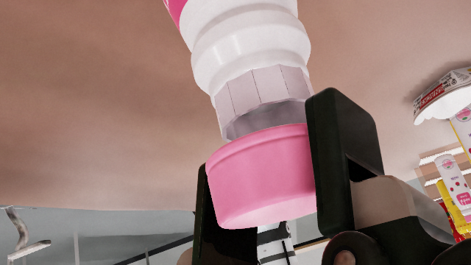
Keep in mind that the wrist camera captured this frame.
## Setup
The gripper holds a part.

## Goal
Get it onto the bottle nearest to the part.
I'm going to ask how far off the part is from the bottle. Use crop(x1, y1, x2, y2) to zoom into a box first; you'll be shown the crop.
crop(60, 5, 320, 265)
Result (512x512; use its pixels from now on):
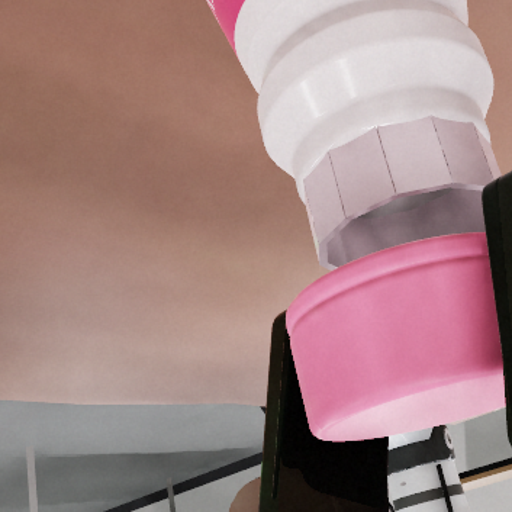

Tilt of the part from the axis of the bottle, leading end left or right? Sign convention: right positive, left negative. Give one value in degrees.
1

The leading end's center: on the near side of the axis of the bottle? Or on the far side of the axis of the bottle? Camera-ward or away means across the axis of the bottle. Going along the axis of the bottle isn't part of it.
near side

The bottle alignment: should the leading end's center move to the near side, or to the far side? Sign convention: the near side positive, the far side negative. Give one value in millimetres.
-7.2

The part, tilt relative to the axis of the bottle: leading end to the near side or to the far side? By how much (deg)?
1° to the near side

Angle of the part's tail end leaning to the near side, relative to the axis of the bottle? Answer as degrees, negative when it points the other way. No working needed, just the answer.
-1

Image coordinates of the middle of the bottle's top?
(413, 235)

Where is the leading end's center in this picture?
(409, 287)

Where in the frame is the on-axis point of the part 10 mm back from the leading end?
(426, 348)

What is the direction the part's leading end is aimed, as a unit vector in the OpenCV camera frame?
[-0.22, -0.90, 0.38]

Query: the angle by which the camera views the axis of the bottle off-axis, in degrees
67

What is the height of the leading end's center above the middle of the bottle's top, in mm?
11.2

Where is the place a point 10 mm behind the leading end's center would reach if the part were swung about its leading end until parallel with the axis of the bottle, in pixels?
(427, 348)

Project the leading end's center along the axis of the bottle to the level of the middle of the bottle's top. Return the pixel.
(391, 223)
